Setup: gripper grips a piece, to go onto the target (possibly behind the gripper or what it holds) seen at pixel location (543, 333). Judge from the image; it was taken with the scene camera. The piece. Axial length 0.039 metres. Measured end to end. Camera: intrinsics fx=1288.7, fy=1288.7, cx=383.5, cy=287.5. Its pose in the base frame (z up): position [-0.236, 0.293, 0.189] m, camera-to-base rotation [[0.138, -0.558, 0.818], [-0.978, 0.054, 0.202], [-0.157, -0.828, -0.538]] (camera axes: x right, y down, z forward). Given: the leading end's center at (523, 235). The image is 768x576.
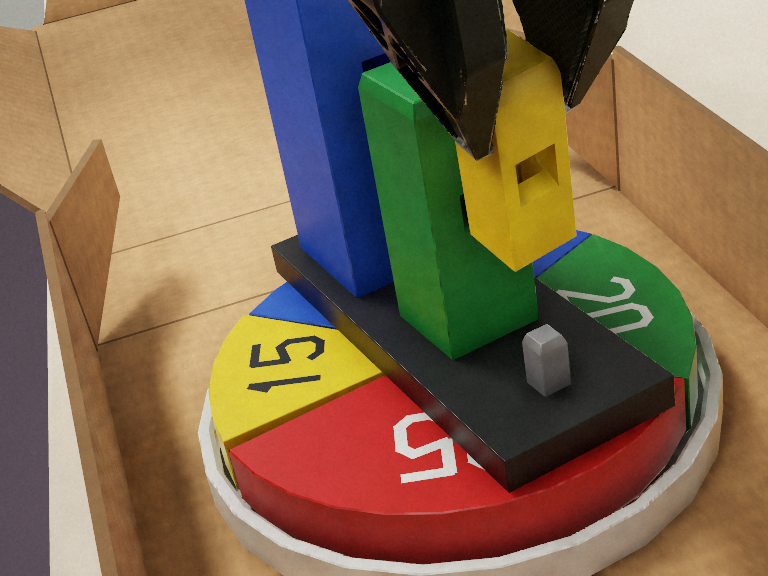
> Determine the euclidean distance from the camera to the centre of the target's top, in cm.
25.1 cm

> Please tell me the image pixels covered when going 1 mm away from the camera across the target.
3.0

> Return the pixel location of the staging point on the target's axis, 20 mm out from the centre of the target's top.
(533, 246)

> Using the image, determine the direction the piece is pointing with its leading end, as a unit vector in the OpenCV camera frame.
[0.17, 0.71, 0.68]

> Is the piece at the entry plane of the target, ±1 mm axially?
no

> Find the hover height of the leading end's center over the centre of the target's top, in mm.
23.6 mm

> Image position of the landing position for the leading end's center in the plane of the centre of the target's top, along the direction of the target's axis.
(535, 340)

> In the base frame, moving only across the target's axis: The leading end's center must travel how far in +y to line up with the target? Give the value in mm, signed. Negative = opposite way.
-1.5

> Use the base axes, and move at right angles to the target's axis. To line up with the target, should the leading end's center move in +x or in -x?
+x

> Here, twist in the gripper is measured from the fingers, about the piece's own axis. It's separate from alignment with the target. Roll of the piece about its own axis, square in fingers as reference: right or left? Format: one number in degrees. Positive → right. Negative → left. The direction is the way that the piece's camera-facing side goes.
2

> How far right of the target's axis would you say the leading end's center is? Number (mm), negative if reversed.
-1.7

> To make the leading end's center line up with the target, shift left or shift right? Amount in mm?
right, 1.7 mm

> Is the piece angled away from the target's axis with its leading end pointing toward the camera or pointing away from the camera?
away

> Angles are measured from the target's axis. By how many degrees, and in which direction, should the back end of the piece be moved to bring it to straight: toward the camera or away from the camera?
10°, away from the camera

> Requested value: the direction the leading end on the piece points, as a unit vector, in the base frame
[0.18, 0.01, -0.98]

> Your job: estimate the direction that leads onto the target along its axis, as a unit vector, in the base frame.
[0.00, 0.00, -1.00]

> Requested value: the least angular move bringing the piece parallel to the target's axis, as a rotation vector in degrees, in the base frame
[-1, 10, 0]

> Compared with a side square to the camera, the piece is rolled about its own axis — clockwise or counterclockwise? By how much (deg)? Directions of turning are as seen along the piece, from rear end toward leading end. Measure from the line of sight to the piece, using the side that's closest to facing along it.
counterclockwise, 32 degrees

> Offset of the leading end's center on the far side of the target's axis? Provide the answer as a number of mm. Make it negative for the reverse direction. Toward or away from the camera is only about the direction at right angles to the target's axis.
-1.8

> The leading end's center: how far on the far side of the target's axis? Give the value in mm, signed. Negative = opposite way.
-1.8
